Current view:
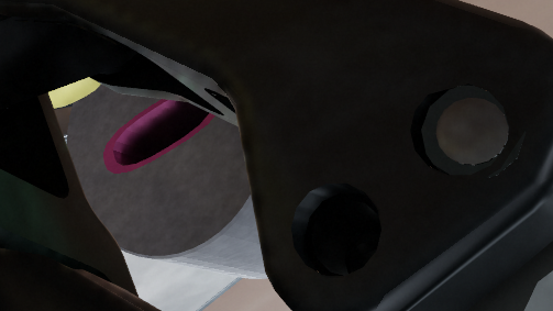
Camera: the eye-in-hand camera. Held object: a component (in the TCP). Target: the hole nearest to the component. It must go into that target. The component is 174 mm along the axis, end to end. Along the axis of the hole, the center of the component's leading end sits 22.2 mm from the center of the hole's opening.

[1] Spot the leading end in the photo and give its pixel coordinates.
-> (81, 93)
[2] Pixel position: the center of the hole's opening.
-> (161, 127)
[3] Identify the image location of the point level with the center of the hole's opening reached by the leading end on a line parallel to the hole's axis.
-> (150, 117)
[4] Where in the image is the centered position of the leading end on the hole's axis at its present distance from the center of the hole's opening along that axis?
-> (91, 103)
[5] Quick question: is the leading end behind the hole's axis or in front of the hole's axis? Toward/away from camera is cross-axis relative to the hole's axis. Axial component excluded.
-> behind
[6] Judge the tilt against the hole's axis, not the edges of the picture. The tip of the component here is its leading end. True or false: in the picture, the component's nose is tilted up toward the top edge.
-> False
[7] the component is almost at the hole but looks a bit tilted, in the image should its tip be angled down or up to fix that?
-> its tip should be angled up.
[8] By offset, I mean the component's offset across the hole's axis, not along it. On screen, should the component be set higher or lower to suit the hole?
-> lower
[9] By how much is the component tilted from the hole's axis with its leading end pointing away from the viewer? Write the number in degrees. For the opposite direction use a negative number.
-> 5.6
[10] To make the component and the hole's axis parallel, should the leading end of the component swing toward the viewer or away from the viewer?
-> toward
